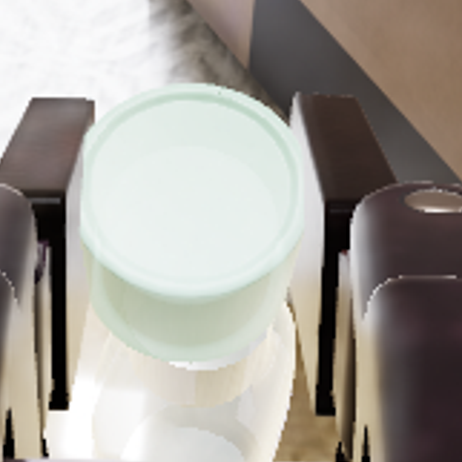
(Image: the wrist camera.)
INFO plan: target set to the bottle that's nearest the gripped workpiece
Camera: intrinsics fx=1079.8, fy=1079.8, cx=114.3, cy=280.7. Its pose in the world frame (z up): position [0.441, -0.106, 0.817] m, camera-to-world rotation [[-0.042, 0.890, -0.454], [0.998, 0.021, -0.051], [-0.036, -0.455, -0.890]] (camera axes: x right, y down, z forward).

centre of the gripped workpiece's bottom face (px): [185, 267]
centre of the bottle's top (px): [200, 299]
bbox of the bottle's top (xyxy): [123, 232, 277, 370]
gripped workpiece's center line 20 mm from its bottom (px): [189, 186]
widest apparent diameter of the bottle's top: 154 px
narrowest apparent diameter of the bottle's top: 137 px
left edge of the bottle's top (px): [123, 294]
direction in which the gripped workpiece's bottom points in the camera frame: [0.04, 0.40, 0.92]
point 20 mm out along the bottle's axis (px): [206, 218]
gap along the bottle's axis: 8 mm
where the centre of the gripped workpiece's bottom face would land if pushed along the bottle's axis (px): [184, 297]
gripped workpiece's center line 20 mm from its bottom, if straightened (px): [190, 175]
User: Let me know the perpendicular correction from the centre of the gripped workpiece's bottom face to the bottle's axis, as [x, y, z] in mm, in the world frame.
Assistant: [0.3, 2.0, 0.0]
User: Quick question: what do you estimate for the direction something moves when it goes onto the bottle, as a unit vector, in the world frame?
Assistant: [0.00, 0.00, -1.00]
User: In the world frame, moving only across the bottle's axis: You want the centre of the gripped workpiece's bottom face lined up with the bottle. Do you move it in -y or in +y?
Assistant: +y
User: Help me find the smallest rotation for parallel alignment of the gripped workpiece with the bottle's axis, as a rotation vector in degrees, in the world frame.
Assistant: [0, -4, 0]
